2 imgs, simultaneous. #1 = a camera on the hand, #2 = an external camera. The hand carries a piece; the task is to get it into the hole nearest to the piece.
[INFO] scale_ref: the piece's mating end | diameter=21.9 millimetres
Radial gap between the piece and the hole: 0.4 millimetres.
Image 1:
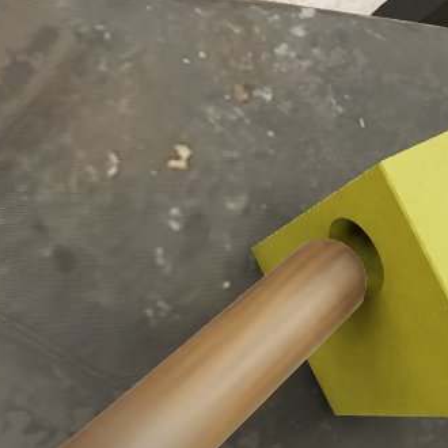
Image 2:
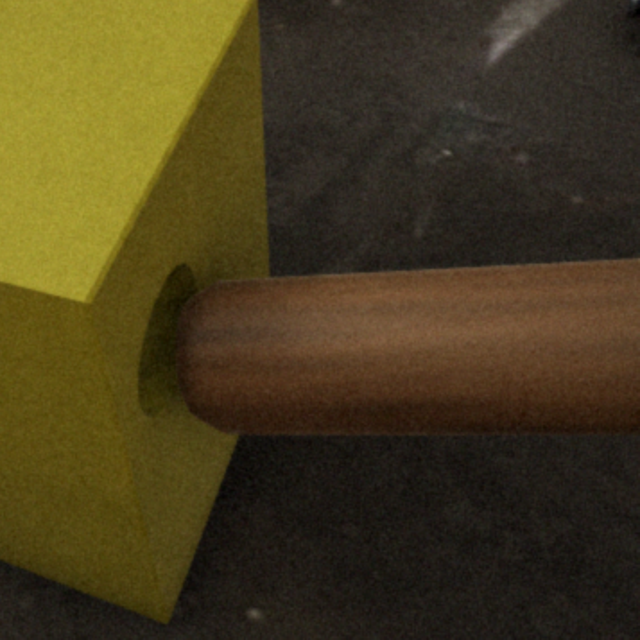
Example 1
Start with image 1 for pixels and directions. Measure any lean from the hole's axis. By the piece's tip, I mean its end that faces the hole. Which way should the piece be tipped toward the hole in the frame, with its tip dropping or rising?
dropping
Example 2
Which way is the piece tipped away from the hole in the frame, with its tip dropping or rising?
rising
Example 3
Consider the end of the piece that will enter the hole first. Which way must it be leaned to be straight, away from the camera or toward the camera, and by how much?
Toward the camera, 11°
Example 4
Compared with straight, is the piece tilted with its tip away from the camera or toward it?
It's tilted with its tip away from the camera.
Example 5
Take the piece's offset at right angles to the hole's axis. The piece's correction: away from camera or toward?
Toward the camera.
